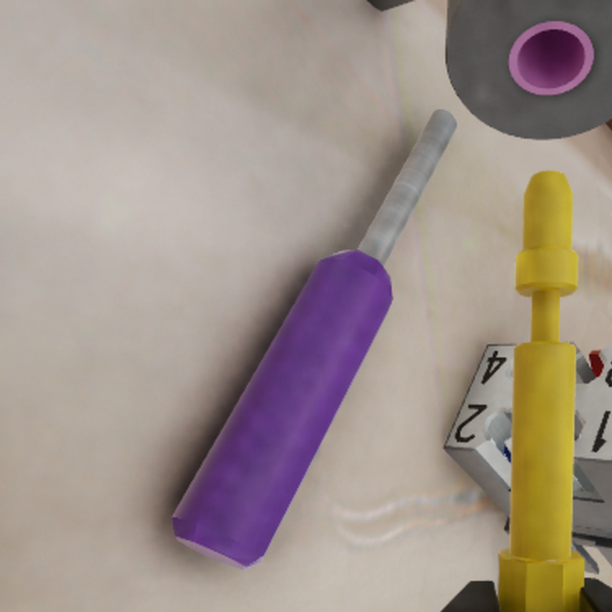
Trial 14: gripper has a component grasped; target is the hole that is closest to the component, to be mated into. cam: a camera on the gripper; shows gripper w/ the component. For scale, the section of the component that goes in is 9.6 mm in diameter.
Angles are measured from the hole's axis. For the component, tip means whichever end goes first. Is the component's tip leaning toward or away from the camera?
It's leaning toward the camera.

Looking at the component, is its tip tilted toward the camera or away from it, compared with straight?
toward
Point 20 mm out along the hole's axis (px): (551, 164)

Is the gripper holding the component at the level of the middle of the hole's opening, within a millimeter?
No
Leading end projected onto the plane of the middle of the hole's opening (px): (548, 69)

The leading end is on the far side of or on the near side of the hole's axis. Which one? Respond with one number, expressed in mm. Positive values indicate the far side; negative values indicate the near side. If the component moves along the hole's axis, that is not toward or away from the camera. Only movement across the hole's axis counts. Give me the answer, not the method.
1.7

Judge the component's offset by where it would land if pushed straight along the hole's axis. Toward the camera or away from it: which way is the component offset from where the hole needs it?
Away
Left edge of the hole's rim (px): (516, 63)
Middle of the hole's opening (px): (550, 60)
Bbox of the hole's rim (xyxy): [516, 29, 585, 88]
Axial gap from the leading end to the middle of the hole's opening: 20.6 mm
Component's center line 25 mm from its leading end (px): (544, 342)

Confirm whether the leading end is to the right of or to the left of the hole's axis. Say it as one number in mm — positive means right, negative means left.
-0.4

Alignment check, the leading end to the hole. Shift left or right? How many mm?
0.4 mm right
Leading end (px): (548, 176)

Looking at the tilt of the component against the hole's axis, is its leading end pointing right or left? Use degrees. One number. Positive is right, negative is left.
1.4
